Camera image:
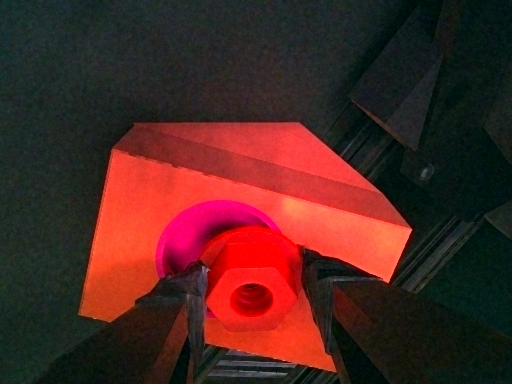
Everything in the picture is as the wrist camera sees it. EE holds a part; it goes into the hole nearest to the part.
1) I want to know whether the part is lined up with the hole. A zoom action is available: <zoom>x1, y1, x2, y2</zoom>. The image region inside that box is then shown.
<zoom>120, 94, 410, 384</zoom>
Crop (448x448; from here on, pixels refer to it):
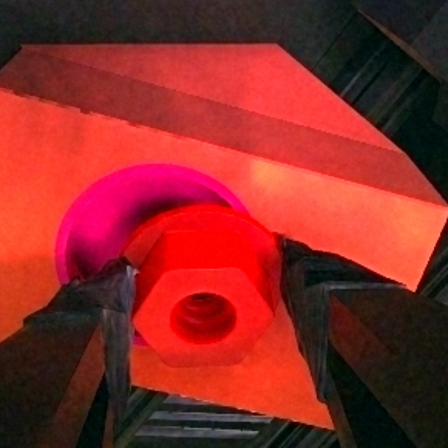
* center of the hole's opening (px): (158, 259)
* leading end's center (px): (200, 274)
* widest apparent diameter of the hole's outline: 185 px
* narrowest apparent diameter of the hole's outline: 164 px
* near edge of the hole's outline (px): (158, 173)
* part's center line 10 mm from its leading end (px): (202, 307)
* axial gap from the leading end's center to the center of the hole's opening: 3.5 mm
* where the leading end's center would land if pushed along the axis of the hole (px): (199, 266)

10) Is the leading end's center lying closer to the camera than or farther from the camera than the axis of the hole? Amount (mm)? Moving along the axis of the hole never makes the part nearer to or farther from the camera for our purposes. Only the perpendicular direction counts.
1.5 mm farther

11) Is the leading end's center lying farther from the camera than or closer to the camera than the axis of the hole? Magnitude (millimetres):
1.5 mm farther

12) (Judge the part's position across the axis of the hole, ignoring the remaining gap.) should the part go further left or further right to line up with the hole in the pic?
further left

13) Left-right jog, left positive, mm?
8.6 mm

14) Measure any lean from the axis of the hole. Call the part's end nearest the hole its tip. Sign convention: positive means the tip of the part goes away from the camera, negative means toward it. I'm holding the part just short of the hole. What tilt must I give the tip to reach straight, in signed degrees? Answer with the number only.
9

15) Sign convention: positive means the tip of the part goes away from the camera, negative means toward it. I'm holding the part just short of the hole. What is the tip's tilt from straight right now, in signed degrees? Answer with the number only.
-9
